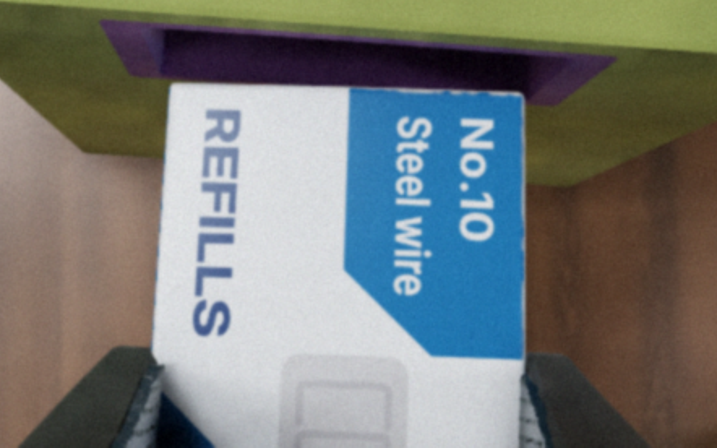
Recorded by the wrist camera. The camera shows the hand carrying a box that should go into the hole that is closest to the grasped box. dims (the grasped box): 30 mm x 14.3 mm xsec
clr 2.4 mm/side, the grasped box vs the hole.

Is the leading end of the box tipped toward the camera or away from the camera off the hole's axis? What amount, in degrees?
Away, 1°
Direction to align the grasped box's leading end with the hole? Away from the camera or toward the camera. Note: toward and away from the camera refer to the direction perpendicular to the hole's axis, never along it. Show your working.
Leading end at [346, 101], hole at [351, 67]
Gap along the axis ≈ 2.4 mm
Pushed straight in, it lands at [348, 76]
Its miss has a component of 9.1 px away from the camera
Scale that way ≈ 2.38 px/mm
Offset = 9.1 / 2.38 = 3.8 mm
Answer: Toward
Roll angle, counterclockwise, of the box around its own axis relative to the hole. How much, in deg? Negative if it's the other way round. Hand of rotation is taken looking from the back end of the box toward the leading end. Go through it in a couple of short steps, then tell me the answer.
Across its leading end, its midline runs from [180, 96] to [515, 106]
Matched to the hole, that would run from [179, 94] to [513, 109]
So it's rolled about 4° counterclockwise
Answer: 4
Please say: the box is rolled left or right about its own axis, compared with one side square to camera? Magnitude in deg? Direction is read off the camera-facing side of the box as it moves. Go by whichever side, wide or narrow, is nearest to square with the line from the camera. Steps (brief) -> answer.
Across its leading end, its midline runs from [180, 96] to [515, 106]
Square to the camera, that would run from [180, 96] to [514, 107]
So it's rolled about 1° left
Answer: Left, 1°
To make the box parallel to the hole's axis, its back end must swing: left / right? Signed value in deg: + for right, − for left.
-2
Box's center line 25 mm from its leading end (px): [337, 391]
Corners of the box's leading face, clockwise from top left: [167, 80], [526, 90], [505, 121], [191, 111]
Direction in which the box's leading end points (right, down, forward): [0.04, -0.97, 0.23]
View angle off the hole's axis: 78°
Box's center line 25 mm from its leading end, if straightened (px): [329, 390]
